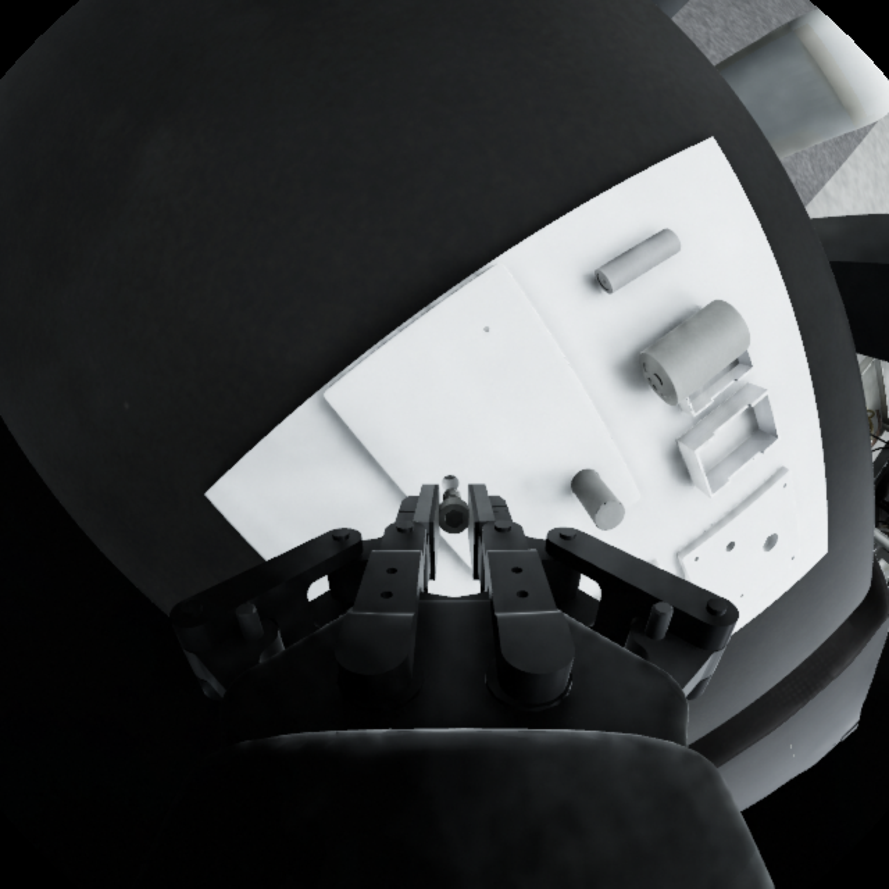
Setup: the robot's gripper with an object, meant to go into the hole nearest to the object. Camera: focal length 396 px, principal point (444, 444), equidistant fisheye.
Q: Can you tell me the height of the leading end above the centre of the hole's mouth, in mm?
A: 23.4 mm
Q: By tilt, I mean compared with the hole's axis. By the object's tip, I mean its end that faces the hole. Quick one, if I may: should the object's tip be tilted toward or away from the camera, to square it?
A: Toward
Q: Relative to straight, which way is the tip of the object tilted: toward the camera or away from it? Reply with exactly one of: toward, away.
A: away
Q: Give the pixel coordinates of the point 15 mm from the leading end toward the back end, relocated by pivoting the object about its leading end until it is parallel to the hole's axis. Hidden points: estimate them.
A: (453, 512)
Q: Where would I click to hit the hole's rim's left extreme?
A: (441, 483)
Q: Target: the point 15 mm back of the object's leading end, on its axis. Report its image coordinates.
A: (453, 507)
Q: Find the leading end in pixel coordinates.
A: (451, 496)
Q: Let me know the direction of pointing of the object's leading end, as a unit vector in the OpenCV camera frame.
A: [-0.01, -0.18, 0.98]
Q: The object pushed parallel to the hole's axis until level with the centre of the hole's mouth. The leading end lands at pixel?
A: (450, 475)
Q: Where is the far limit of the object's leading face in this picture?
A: (452, 505)
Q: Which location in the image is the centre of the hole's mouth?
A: (450, 483)
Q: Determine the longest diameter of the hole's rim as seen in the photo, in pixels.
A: 18 px
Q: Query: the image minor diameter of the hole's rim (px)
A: 16 px
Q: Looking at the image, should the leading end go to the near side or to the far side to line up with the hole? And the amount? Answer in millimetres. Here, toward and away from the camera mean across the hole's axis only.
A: Far side, 4.6 mm
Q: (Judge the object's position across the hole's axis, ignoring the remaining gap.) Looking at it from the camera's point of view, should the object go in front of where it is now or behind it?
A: behind
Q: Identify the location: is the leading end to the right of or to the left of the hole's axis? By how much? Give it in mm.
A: Right, 0.5 mm
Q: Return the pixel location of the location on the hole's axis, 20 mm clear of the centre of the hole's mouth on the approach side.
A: (451, 501)
